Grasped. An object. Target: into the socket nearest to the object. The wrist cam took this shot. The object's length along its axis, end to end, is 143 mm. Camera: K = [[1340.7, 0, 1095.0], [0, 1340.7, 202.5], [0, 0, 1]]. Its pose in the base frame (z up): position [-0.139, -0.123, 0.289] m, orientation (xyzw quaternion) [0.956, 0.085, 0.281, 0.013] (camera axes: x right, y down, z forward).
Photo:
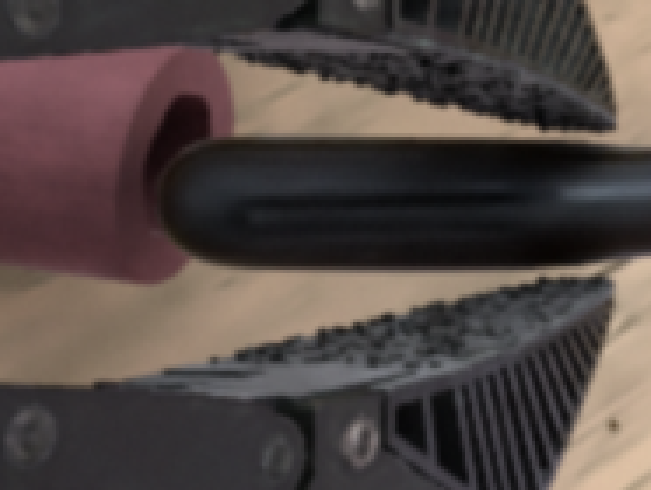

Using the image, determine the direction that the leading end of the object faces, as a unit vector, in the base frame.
[-0.91, -0.17, -0.37]
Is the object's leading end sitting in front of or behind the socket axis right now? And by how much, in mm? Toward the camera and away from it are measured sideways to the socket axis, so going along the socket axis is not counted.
In front, 9 mm
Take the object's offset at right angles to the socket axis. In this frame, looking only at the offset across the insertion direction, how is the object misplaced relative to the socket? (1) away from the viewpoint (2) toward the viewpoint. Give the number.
2
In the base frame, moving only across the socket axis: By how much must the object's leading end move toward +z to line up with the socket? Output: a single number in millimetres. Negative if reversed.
-9
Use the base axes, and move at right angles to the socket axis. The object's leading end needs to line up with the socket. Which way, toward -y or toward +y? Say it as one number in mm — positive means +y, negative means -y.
5
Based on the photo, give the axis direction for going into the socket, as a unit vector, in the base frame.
[-0.94, 0.00, -0.35]
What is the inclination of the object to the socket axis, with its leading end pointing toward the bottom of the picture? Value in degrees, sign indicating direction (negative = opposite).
10
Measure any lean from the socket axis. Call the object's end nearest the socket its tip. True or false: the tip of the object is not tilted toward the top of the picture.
True
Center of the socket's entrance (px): [179, 164]
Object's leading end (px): [164, 200]
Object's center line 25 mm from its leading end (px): [356, 200]
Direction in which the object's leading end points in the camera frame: [-0.98, 0.00, -0.18]
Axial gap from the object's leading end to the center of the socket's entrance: 3 mm
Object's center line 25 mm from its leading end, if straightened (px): [355, 230]
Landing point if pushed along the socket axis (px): [141, 197]
